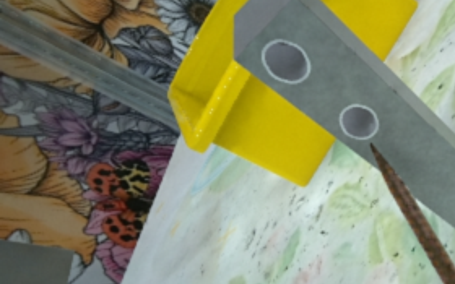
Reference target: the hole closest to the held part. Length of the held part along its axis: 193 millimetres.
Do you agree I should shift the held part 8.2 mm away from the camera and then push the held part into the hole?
Not yet. That move goes the wrong way. Tilt the held part's back end 4.9 degrees left and 11.2 degrees toward the camera, pivoting on its leading end. Move the held part 8.2 mm toward the camera. Then guide it straight in.

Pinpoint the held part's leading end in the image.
(374, 148)

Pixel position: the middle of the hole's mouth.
(359, 122)

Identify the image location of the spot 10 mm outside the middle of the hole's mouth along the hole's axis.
(365, 136)

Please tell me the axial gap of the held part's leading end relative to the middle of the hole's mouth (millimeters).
3.6 mm

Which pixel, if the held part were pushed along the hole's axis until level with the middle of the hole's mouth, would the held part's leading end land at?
(371, 143)
